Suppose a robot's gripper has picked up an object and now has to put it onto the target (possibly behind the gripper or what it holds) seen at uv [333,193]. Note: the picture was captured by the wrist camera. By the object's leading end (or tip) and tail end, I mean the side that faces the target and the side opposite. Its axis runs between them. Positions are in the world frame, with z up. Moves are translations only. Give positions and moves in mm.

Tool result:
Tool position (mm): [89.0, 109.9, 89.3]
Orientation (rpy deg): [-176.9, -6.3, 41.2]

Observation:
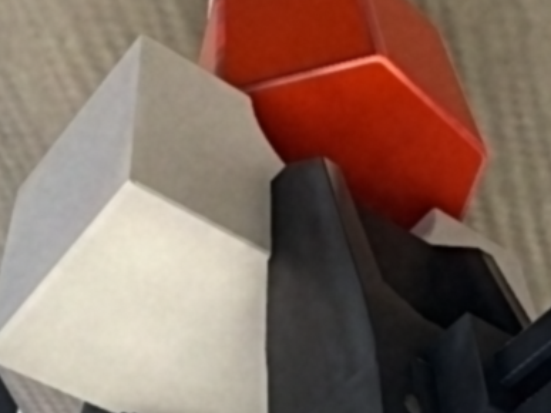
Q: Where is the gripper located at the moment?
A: [89.0, 109.9, 89.3]
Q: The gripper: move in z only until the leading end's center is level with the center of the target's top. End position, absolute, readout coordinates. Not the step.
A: [89.0, 109.9, 86.1]
